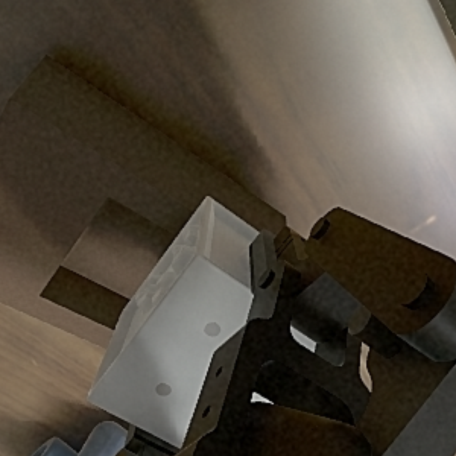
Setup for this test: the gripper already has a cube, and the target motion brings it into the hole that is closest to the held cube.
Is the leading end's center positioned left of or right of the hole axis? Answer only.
Right
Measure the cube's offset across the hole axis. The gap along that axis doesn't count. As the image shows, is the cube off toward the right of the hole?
Yes
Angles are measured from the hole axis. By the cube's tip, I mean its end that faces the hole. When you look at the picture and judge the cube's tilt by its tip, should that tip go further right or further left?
The tip should go further left.
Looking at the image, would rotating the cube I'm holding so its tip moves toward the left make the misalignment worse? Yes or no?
No
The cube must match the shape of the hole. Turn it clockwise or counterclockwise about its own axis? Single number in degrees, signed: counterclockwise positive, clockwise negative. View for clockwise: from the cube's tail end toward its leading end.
0
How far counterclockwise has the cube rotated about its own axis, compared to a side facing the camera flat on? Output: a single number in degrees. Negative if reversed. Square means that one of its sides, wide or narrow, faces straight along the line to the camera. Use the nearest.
-33
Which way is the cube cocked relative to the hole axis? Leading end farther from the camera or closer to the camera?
Farther
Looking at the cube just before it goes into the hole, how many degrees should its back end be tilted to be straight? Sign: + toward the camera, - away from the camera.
-15°
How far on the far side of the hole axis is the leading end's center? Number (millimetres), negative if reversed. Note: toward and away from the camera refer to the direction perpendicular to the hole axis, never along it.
-10
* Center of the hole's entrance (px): (140, 285)
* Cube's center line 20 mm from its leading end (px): (225, 323)
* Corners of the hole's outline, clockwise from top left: (108, 196), (242, 274), (165, 354), (38, 295)
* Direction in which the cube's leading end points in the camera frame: [-0.09, -0.44, 0.89]
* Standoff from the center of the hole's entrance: 12 mm
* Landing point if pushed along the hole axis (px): (227, 276)
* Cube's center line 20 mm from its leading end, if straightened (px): (224, 336)
